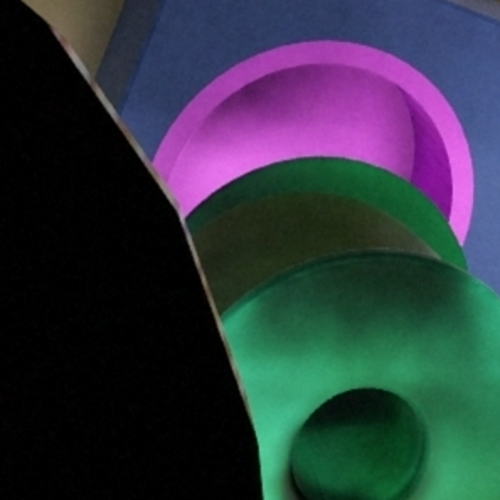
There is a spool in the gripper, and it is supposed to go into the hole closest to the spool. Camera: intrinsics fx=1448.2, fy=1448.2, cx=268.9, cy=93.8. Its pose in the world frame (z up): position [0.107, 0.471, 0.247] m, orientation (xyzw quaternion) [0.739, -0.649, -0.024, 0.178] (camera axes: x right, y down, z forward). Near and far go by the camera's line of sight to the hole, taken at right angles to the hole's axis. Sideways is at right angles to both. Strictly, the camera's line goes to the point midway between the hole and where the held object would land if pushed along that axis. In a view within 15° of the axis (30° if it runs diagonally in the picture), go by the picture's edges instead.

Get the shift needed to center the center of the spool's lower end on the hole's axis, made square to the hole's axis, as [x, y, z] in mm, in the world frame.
[3.0, -8.3, 0.0]
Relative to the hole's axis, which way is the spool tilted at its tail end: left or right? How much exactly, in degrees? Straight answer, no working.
1° left
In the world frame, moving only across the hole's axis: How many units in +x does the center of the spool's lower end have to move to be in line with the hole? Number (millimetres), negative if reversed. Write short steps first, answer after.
Move right ≈ 8.5 mm, along [0.59, -0.81, 0.00]
Move away from the camera ≈ 2.4 mm, along [-0.81, -0.59, 0.00]
x: 8.5 × 0.59 + 2.4 × -0.81 = 3.1 mm
So: 3.1
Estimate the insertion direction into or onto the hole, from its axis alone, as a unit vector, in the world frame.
[0.00, 0.00, -1.00]
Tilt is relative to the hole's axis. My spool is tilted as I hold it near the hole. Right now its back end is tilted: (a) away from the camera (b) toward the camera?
b
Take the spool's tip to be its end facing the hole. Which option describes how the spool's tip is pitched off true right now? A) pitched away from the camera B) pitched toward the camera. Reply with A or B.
A
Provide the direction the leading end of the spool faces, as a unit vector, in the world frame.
[-0.02, -0.04, -1.00]
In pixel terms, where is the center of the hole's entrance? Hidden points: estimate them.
(309, 212)
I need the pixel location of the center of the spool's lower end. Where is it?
(306, 322)
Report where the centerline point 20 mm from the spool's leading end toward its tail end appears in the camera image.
(335, 387)
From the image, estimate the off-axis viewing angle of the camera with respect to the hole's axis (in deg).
25
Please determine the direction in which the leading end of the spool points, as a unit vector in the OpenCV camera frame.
[-0.16, -0.27, 0.95]
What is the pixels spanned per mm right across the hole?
6.0
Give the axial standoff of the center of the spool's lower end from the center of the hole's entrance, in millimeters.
36.3
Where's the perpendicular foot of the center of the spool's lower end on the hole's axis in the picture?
(365, 306)
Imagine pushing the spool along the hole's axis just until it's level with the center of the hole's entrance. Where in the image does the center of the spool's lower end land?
(257, 225)
